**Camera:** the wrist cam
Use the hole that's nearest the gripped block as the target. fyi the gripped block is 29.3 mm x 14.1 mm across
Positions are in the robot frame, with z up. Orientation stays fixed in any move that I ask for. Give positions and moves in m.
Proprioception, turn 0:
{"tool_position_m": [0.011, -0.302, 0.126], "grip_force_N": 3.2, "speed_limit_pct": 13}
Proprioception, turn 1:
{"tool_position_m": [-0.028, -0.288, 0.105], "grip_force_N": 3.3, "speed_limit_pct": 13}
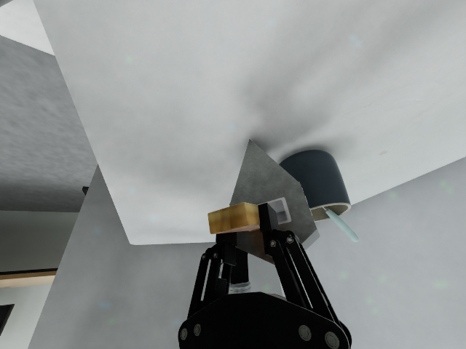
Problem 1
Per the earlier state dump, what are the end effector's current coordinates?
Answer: [-0.028, -0.288, 0.105]
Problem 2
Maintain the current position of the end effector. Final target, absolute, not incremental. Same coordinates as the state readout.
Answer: [-0.028, -0.288, 0.105]
